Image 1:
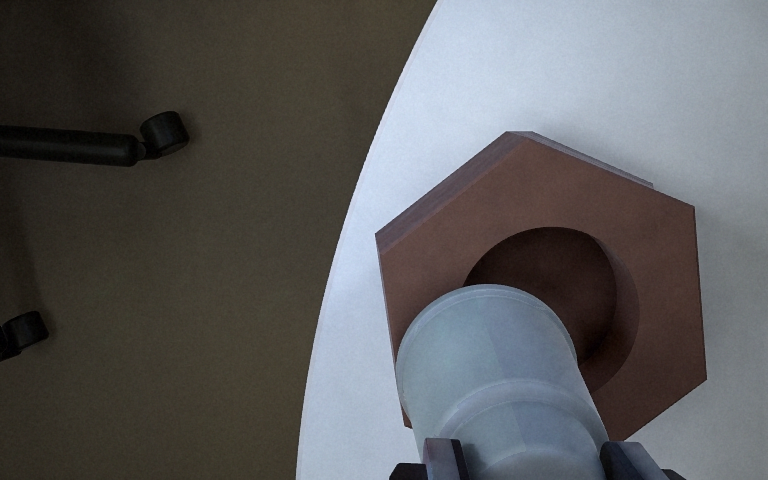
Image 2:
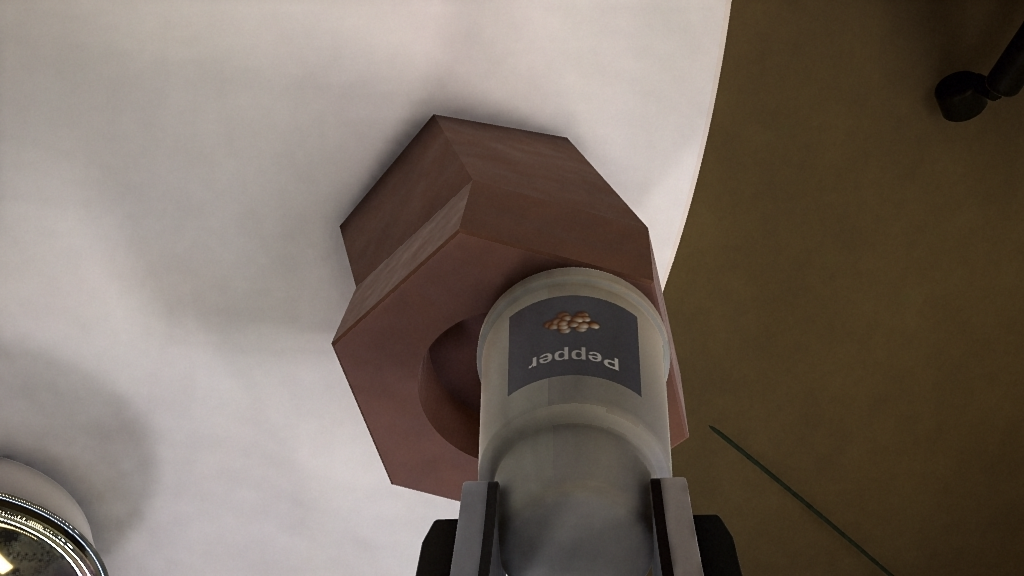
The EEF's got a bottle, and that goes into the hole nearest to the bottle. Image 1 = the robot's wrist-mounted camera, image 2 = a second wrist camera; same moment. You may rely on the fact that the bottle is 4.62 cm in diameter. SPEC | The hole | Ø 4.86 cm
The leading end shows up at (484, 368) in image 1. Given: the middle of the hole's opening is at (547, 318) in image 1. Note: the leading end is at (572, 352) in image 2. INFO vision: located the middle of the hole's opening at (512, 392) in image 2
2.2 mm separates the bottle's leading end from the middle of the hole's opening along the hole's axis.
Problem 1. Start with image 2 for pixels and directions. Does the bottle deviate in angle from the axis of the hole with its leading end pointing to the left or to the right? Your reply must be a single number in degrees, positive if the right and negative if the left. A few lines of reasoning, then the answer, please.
Leading end at (572, 352)
50 mm back along its center line: (574, 479)
If it were straight, that would be at (567, 492)
The difference has a component of 5.9 px to the right
At about 5.08 px/mm, that's 5.9 / 5.08 = 1.2 mm
Its tail end leans asin(1.2 / 50) = 1° that way, so its leading end points to the left
So: -1
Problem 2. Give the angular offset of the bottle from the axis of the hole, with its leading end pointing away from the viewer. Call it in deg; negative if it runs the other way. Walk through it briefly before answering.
If it were straight, the bottle would be seen about 34° from end-on
It's seen about 30° from end-on
Its tail end leans 34 - 30 = 4° toward the viewer, so its leading end points away from the viewer
So: +4
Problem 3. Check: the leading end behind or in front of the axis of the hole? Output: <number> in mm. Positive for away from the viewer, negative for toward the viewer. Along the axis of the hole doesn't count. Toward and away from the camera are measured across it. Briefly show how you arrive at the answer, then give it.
Image 2: leading end at (572, 352), hole at (512, 392)
Image 1: leading end at (484, 368), hole at (547, 318)
Let g be the gap along the axis, d the offset away from image 2's camera, and s the offset to the right in image 2
s ≈ 14.2 mm
In image 2 it looks -11.6 mm out along the axis: 0.59 g + 0.8 d - 0.04 s = -11.6
In image 1 it looks -1.0 mm out along the axis: 0.36 g - 0.57 d - 0.74 s = -1.0
Solving: g = 2.1 mm, d = -15.3 mm
So: -15.3
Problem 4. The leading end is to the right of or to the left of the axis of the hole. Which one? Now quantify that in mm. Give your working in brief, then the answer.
Leading end at (572, 352), hole at (512, 392)
Gap along the axis ≈ 2.2 mm
Pushed straight in, it lands at (572, 347)
Its miss has a component of 56.7 px to the right
Scale that way ≈ 4.0 px/mm
Offset = 56.7 / 4.0 = 14.2 mm
So: right, 14.2 mm
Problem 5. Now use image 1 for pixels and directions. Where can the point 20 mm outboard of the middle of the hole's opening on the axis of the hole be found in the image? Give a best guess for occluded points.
(568, 341)
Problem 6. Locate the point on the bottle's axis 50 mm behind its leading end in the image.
(517, 463)
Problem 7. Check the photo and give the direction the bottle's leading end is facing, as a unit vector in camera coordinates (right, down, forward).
[-0.02, -0.24, 0.97]
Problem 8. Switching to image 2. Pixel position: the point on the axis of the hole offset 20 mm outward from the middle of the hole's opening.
(505, 442)
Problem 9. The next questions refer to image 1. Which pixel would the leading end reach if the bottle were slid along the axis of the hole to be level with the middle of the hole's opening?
(483, 365)
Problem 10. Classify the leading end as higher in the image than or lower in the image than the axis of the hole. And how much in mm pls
lower, 12.5 mm
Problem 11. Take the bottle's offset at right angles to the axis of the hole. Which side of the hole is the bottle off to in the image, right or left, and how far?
Left, 16.7 mm
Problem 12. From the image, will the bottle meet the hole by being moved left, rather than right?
No
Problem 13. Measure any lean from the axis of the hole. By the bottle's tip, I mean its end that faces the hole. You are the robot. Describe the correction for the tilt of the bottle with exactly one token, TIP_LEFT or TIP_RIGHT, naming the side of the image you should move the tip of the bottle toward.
TIP_LEFT
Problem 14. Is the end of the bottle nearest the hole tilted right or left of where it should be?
right
